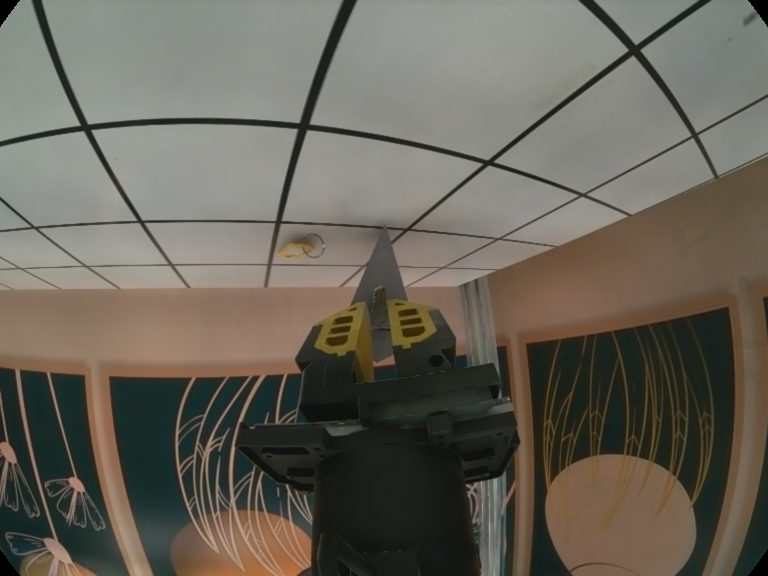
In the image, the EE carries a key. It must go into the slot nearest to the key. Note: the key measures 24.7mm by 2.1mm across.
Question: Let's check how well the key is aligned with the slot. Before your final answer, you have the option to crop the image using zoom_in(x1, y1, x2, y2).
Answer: zoom_in(340, 270, 440, 370)
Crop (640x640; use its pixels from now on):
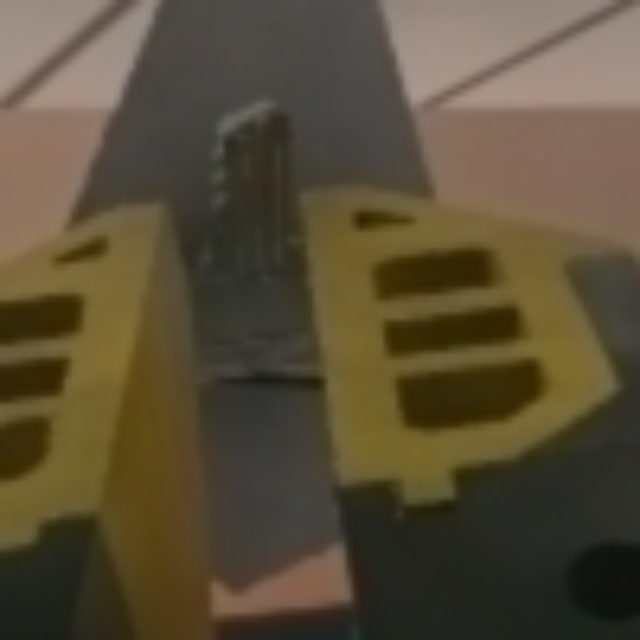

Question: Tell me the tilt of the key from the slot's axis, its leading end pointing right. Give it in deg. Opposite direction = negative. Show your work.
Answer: Leading end at (252, 366)
50 mm back along its center line: (248, 122)
If it were straight, that would be at (259, 311)
The difference has a component of 12.0 px left
At about 12.37 px/mm, that's 12.0 / 12.37 = 1.0 mm
Its tail end leans asin(1.0 / 50) = 1° that way, so its leading end points right
So: 1

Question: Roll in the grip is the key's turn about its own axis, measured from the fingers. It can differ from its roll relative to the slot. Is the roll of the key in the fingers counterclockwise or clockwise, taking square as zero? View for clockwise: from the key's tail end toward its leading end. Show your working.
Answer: Across its leading end, its midline runs from (156, 382) to (348, 349)
Square in the fingers, that would run from (154, 374) to (349, 357)
So it's rolled about 5° counterclockwise
So: Counterclockwise

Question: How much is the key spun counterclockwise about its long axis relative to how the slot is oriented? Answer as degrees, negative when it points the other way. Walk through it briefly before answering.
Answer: Across its leading end, its midline runs from (156, 382) to (348, 349)
Matched to the slot, that would run from (154, 361) to (350, 370)
So it's rolled about 14° counterclockwise
So: 14

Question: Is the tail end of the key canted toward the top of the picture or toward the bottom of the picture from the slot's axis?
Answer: Up

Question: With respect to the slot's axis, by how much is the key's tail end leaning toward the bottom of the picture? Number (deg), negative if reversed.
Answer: -19

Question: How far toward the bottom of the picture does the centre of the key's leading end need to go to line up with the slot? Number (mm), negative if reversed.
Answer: -0.5

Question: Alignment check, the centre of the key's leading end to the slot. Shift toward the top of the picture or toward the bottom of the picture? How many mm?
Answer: Up, 0.5 mm

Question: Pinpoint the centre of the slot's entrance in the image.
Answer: (251, 365)

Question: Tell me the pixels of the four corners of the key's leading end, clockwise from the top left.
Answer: (154, 373), (346, 340), (350, 358), (157, 391)

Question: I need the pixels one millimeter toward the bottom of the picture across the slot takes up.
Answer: 9.4

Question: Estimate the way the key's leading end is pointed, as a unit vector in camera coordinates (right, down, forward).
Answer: [-0.01, 0.51, 0.86]

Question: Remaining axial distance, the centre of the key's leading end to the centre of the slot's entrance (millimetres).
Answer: Hard to tell from nearly end-on: probably 0 to 12 mm. A side view would help.

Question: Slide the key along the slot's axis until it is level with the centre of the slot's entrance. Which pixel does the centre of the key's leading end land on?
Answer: (251, 369)
